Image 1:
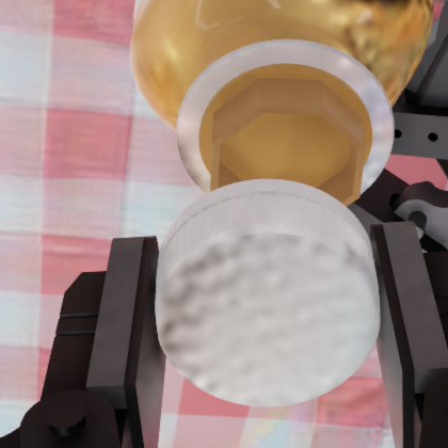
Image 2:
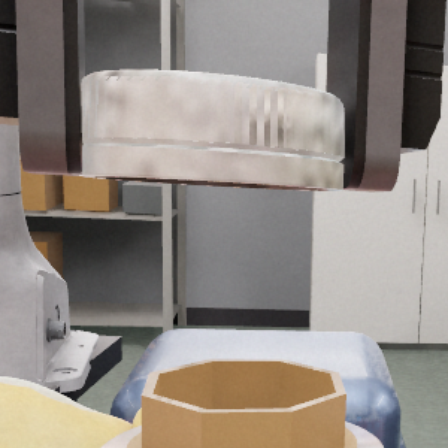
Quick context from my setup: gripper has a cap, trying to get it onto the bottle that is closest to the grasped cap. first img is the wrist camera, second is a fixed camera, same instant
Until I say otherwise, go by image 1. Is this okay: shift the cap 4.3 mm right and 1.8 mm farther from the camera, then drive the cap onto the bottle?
No. Swing the cap's back end 6° farther from the camera, pivoting on its leading end. Then make that move, and slide it straight on.
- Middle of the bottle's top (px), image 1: [287, 170]
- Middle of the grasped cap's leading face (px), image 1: [266, 270]
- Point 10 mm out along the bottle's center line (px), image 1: [288, 204]
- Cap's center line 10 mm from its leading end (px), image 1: [267, 309]
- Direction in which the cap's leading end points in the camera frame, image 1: [-0.01, -0.44, 0.90]
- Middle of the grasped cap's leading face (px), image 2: [216, 184]
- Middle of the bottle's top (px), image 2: [246, 382]
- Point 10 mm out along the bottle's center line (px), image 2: [247, 317]
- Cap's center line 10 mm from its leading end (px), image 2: [217, 113]
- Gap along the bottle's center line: 29.3 mm
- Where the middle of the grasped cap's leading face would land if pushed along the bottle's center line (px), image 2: [215, 380]
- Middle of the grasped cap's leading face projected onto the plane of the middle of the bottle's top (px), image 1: [263, 163]
